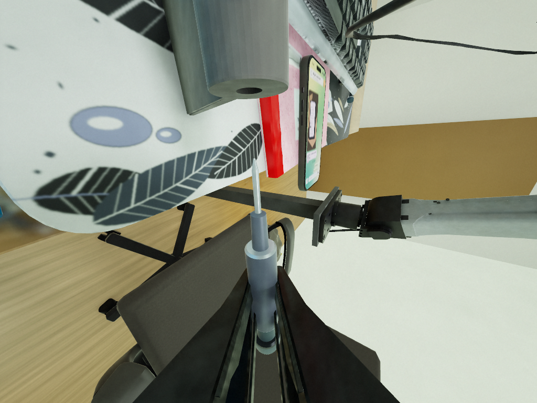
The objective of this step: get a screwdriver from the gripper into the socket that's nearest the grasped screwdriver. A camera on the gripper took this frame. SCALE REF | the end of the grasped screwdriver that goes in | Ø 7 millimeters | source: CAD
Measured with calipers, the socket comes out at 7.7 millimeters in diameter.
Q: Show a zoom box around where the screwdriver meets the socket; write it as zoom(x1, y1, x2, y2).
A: zoom(140, 70, 360, 290)
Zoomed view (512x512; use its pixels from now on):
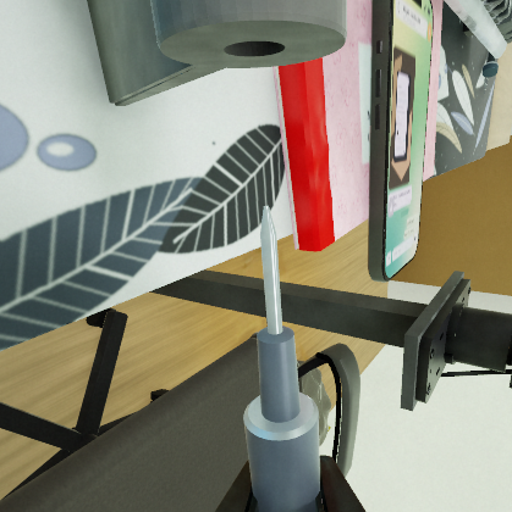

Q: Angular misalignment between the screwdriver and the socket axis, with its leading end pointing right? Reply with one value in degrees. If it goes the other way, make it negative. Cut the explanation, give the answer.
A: 0.9
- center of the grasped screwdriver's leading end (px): [266, 206]
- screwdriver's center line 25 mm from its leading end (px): [277, 357]
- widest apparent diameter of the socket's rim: 62 px
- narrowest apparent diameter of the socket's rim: 15 px
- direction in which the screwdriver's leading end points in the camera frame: [-0.04, -0.91, -0.41]
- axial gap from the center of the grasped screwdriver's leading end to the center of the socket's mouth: 19.1 mm
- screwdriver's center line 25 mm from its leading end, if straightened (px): [279, 359]
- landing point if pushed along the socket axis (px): [252, 46]
